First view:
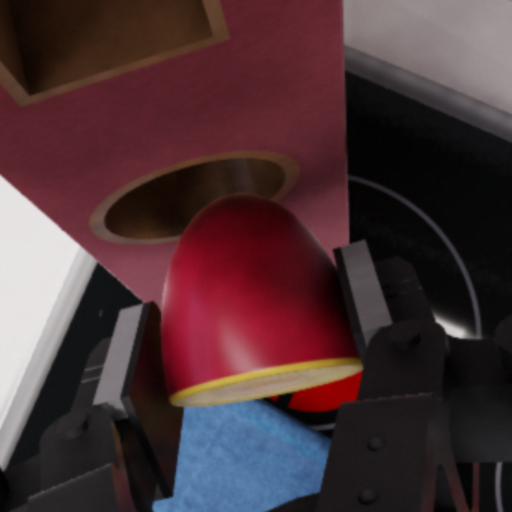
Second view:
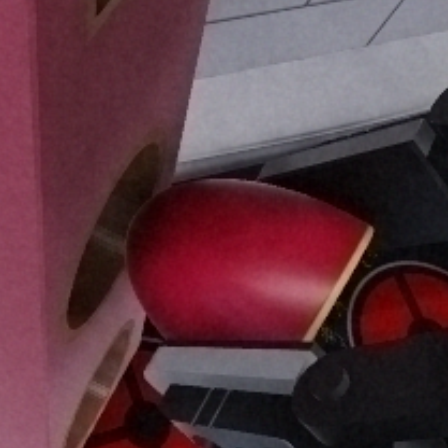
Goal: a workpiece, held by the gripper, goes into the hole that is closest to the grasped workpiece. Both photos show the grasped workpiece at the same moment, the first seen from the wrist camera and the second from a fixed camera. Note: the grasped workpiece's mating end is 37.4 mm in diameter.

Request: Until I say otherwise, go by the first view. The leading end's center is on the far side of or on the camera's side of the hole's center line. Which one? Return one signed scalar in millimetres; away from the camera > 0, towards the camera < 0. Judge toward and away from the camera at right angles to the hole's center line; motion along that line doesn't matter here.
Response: 1.8
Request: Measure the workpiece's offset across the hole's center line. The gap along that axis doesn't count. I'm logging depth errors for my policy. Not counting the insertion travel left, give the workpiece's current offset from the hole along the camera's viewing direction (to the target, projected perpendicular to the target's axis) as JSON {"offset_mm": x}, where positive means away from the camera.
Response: {"offset_mm": 1.8}
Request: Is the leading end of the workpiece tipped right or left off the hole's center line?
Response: right
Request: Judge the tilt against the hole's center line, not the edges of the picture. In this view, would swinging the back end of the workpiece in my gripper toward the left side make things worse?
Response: Yes
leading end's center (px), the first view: (231, 197)
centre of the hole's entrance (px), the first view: (196, 201)
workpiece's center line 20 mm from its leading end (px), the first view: (249, 289)
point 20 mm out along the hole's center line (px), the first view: (222, 292)
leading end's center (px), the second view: (133, 219)
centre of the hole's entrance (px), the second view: (115, 238)
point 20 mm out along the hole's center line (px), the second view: (211, 281)
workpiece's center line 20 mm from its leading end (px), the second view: (223, 269)
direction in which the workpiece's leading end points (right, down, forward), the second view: [-0.82, -0.50, 0.28]
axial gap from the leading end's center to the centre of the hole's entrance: 0.6 mm
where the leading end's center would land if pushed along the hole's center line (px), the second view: (131, 218)
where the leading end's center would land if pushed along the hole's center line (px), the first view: (231, 194)
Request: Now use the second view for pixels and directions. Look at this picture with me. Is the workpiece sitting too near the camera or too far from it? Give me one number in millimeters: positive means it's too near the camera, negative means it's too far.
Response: -5.8 mm
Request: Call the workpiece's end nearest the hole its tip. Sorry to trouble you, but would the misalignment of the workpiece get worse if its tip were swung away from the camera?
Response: Yes
